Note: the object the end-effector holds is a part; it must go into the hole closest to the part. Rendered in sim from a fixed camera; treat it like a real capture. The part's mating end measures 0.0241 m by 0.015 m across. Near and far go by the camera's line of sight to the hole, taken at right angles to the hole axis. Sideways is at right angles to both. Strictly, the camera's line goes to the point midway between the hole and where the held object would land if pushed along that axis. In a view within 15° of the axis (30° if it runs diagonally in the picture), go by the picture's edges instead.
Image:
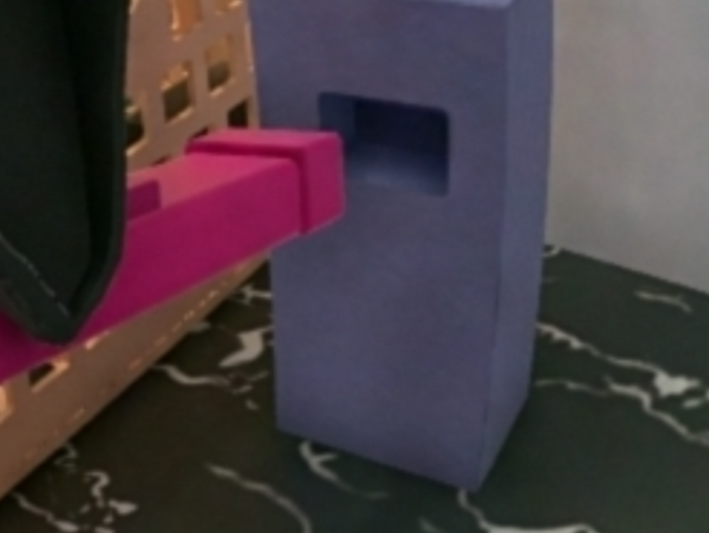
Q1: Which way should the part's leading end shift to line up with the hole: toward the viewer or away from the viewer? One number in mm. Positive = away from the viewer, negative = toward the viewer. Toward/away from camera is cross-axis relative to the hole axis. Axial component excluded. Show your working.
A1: Leading end at [285, 170], hole at [382, 143]
Gap along the axis ≈ 22.0 mm
Pushed straight in, it lands at [333, 125]
Its miss has a component of 22.8 px away from the viewer
Scale that way ≈ 4.24 px/mm
Offset = 22.8 / 4.24 = 5.4 mm
So: -5.4
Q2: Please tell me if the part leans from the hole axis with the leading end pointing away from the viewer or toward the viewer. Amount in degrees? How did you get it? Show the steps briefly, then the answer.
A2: Leading end at [285, 170]
30 mm back along its center line: [197, 205]
If it were straight, that would be at [203, 246]
The difference has a component of 20.4 px toward the viewer
At about 4.62 px/mm, that's 20.4 / 4.62 = 4.4 mm
Its tail end leans asin(4.4 / 30) = 8° that way, so its leading end points away from the viewer
So: 8 deg away
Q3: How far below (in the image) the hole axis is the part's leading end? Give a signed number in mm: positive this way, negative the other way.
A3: -9.1
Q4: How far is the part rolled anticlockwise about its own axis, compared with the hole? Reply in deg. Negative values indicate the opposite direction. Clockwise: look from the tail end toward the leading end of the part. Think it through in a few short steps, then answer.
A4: Across its leading end, its midline runs from [283, 129] to [287, 211]
Matched to the hole, that would run from [287, 129] to [284, 210]
So it's rolled about 6° anticlockwise
So: 6
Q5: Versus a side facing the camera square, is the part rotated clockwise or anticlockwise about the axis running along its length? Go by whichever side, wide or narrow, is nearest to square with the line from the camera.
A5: clockwise
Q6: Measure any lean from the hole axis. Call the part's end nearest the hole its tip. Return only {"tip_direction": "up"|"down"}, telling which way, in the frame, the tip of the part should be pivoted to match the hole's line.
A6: {"tip_direction": "up"}
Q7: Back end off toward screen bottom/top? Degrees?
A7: Toward screen top, 10°
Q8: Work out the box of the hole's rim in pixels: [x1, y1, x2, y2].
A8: [316, 90, 448, 198]
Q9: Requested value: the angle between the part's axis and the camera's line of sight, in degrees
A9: 30
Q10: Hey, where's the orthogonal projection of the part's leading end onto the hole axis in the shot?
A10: [338, 191]
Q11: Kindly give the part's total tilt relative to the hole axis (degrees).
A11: 13
